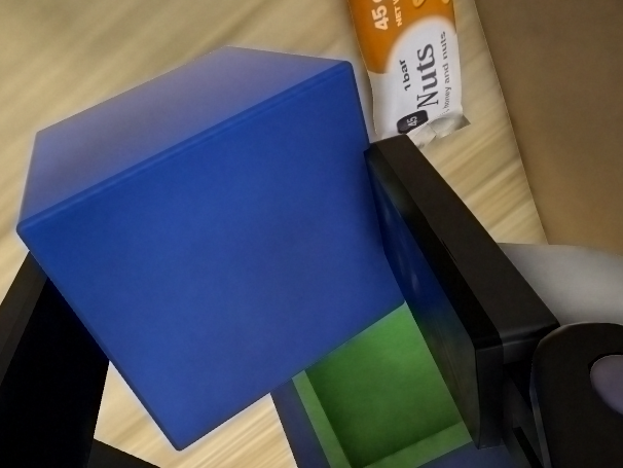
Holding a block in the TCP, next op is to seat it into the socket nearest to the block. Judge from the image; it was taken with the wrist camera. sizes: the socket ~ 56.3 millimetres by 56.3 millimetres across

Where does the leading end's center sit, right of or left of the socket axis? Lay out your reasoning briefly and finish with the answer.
Leading end at [246, 296], socket at [392, 327]
Gap along the axis ≈ 34.5 mm
Pushed straight in, it lands at [278, 380]
Its miss has a component of 123.4 px left
Scale that way ≈ 3.56 px/mm
Offset = 123.4 / 3.56 = 34.7 mm
So: Left

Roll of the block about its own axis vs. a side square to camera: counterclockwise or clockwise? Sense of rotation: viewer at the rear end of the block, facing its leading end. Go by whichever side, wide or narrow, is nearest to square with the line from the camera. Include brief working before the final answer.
Across its leading end, its midline runs from [149, 354] to [333, 244]
Square to the camera, that would run from [147, 344] to [340, 250]
So it's rolled about 7° counterclockwise
So: Counterclockwise

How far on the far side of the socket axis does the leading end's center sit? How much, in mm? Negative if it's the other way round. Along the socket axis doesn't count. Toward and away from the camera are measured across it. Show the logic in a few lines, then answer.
Leading end at [246, 296], socket at [392, 327]
Gap along the axis ≈ 34.5 mm
Pushed straight in, it lands at [278, 380]
Its miss has a component of 31.3 px toward the camera
Scale that way ≈ 3.21 px/mm
Offset = 31.3 / 3.21 = 9.8 mm
So: -9.8

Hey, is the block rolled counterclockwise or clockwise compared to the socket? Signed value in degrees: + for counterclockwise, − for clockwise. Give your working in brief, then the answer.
Across its leading end, its midline runs from [149, 354] to [333, 244]
Matched to the socket, that would run from [147, 342] to [341, 252]
So it's rolled about 9° counterclockwise
So: 9

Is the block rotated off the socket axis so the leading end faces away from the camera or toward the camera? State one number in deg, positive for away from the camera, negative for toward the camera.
-3

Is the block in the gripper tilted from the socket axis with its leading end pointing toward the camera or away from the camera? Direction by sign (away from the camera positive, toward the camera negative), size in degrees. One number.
-3

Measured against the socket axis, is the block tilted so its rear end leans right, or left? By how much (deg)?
4° left

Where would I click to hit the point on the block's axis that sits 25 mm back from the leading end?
[208, 214]

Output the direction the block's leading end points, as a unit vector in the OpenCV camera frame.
[0.34, 0.83, 0.44]

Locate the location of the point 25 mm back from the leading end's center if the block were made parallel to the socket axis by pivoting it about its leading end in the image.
[215, 215]
